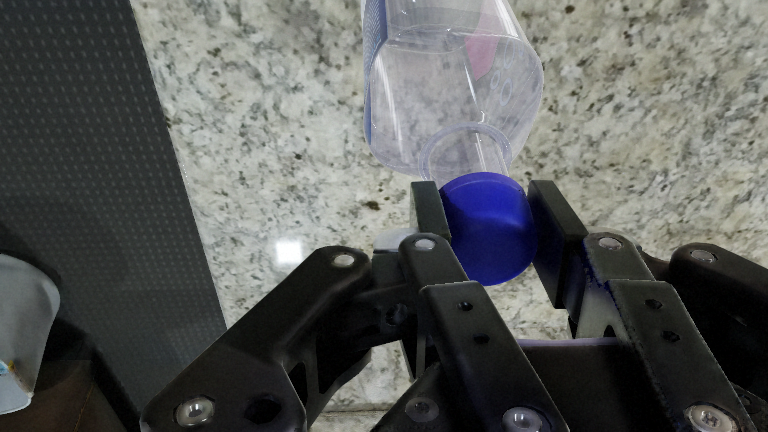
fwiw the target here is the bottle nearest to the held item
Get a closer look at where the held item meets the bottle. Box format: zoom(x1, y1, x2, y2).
zoom(340, 100, 530, 290)
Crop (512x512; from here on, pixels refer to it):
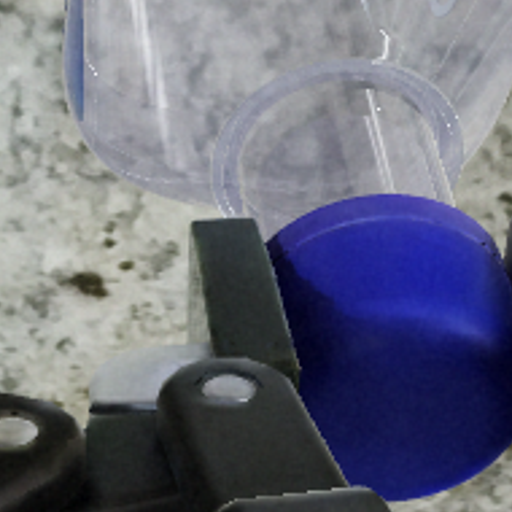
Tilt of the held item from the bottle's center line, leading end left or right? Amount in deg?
right, 1°
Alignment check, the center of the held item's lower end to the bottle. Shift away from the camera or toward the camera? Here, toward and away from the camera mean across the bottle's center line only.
away
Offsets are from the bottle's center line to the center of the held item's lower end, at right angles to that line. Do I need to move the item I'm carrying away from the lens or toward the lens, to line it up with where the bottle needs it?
I need to move it away from the lens.
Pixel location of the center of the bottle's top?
(362, 275)
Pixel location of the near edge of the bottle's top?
(343, 194)
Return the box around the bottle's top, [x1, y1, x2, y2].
[254, 192, 471, 352]
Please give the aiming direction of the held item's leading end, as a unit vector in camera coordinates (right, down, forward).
[-0.03, -0.68, 0.73]
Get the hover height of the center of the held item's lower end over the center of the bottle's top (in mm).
5.8 mm
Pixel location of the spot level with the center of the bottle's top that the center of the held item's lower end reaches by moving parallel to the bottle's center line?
(361, 263)
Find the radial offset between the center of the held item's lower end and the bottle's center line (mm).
1.9 mm
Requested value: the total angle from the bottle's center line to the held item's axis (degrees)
1°
